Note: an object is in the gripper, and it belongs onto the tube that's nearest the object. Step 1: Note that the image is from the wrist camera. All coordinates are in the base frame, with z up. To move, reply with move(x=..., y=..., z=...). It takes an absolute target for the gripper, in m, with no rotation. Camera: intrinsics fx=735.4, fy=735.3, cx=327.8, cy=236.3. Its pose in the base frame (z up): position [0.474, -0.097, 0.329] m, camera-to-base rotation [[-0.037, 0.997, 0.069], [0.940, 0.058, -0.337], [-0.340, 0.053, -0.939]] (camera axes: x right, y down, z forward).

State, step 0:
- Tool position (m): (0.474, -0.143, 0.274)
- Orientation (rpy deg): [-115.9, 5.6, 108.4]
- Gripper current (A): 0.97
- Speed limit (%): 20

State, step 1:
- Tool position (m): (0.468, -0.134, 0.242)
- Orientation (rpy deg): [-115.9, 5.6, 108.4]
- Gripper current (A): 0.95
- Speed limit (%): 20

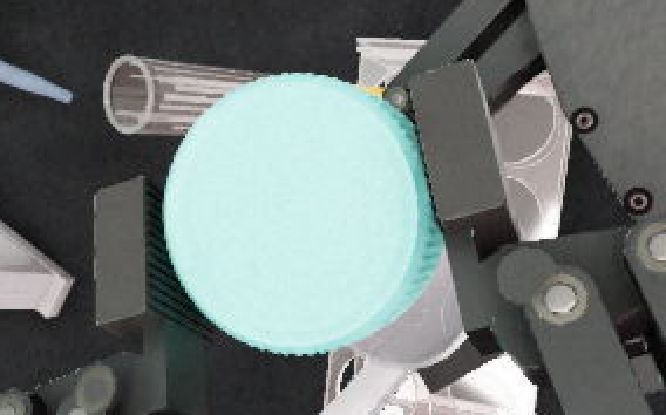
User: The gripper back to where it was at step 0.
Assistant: move(x=0.474, y=-0.143, z=0.274)

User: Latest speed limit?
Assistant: 20%

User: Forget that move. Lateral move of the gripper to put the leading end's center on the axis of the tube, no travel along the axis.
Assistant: move(x=0.482, y=-0.131, z=0.242)
